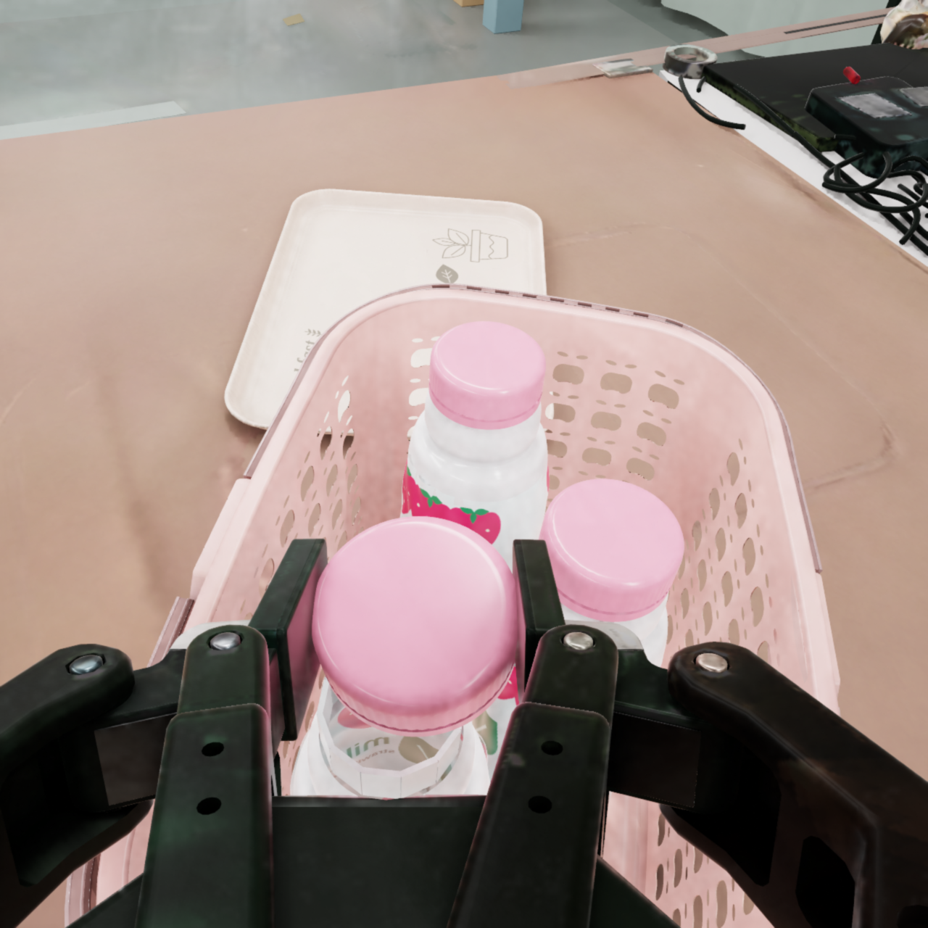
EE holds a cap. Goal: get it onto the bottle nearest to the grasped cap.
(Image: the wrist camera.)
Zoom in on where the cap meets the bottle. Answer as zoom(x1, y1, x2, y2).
zoom(160, 490, 580, 910)
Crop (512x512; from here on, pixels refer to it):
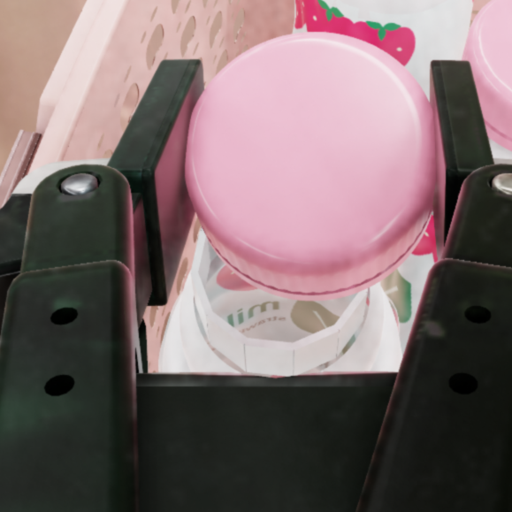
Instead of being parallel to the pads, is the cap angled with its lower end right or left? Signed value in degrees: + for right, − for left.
-0.3
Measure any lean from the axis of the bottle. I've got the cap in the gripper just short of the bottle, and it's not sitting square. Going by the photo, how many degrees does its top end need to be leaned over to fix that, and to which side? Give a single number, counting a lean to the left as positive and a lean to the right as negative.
-3.9°
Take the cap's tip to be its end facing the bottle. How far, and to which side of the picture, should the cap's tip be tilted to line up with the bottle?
3.9° to the left
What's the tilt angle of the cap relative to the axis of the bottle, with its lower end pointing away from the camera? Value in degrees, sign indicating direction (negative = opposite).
9.9
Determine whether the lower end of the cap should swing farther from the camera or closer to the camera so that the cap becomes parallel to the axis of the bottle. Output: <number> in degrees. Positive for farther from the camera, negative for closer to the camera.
-9.9
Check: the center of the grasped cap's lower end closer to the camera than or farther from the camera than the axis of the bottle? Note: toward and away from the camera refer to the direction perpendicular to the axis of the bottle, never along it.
Closer
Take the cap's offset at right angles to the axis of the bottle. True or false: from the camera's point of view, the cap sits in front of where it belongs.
True
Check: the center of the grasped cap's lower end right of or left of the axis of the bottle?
Right
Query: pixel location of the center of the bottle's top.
(282, 260)
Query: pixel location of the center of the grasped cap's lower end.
(316, 177)
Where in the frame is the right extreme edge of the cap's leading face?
(436, 173)
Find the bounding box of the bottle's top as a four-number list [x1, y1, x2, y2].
[191, 182, 370, 348]
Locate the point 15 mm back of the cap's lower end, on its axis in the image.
(311, 142)
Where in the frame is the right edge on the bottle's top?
(371, 259)
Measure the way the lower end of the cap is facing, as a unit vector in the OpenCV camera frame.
[0.00, 0.54, 0.84]
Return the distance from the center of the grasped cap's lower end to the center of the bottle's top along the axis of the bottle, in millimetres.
31.9 mm
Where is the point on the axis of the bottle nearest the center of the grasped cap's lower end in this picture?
(280, 173)
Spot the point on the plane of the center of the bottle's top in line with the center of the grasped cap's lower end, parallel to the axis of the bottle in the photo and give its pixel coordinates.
(313, 264)
